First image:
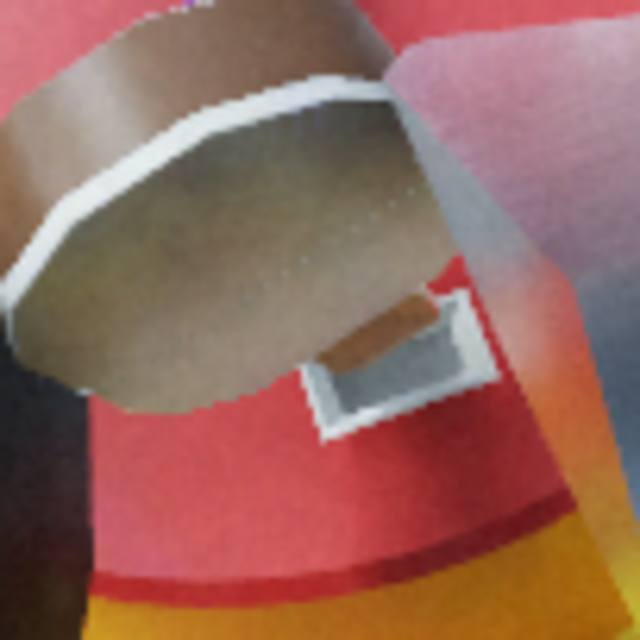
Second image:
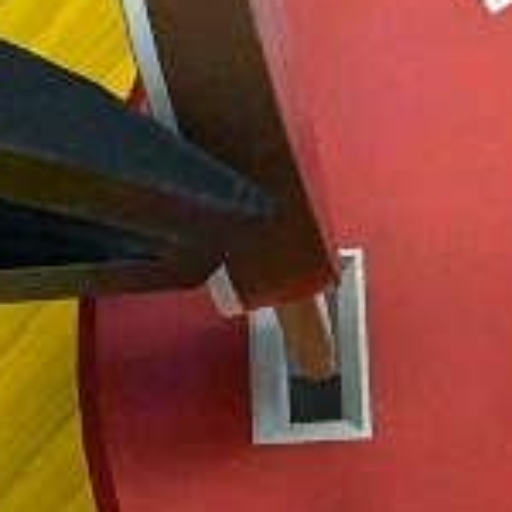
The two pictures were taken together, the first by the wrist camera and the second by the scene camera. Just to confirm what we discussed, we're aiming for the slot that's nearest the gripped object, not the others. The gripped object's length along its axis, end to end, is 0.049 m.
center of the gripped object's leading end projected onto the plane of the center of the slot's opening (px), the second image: (316, 352)
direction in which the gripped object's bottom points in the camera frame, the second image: [0.19, 0.59, 0.78]
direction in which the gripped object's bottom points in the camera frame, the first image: [0.28, 0.33, 0.90]
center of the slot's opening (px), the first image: (395, 363)
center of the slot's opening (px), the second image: (308, 345)
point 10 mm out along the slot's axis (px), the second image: (301, 289)
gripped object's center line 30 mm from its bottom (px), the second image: (224, 74)
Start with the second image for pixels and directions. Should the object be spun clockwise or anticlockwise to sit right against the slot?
clockwise
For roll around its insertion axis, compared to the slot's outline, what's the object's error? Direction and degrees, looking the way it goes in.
Counterclockwise 8°
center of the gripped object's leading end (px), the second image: (314, 337)
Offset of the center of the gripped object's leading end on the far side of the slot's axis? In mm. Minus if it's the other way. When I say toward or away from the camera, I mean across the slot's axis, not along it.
-1
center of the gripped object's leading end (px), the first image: (395, 339)
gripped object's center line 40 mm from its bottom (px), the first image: (178, 174)
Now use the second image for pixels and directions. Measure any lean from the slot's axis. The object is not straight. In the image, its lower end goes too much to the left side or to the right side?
right
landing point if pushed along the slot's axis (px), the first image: (399, 355)
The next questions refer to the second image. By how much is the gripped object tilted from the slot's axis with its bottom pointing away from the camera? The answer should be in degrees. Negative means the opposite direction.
-14
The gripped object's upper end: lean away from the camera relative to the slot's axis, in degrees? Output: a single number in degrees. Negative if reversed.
+14
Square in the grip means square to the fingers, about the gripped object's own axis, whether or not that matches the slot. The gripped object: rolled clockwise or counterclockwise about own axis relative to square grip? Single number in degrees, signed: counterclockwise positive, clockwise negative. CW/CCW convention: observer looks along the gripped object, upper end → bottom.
+11
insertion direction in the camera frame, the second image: [0.04, 0.41, 0.91]
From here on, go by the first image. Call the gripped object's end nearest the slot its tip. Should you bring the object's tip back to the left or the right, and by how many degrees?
The left, 12°
